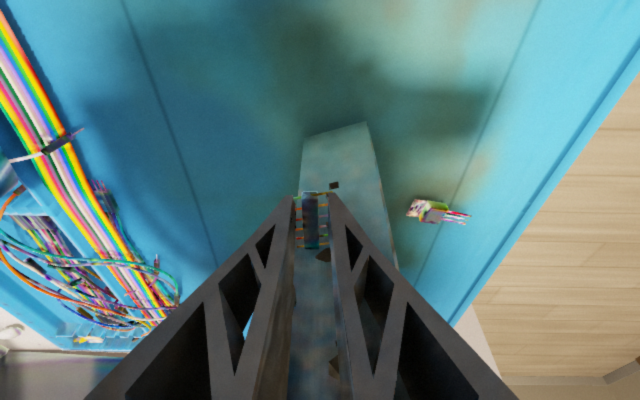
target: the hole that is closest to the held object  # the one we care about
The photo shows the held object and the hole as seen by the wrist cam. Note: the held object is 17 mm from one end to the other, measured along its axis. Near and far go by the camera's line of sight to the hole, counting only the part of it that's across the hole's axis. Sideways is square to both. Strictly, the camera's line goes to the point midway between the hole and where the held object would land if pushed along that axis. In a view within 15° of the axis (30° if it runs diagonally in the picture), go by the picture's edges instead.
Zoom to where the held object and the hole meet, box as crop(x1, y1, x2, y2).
crop(230, 140, 390, 300)
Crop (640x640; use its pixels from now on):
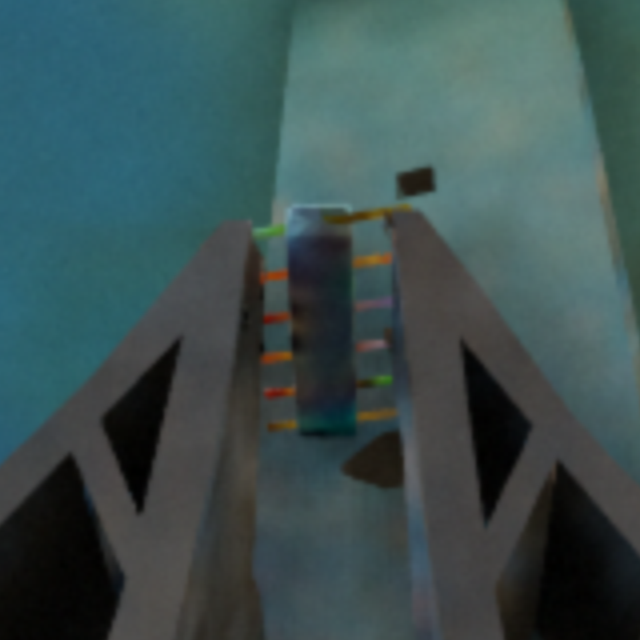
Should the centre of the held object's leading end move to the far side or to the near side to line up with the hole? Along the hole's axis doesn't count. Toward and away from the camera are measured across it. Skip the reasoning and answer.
Near side
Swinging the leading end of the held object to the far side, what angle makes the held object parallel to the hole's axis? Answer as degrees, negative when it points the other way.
-7
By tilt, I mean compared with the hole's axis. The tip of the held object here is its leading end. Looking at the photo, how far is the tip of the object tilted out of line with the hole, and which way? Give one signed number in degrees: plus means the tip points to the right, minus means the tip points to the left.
-17°
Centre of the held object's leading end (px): [338, 429]
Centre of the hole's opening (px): [422, 452]
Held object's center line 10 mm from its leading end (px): [335, 311]
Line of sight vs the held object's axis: 38°
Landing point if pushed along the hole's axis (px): [354, 459]
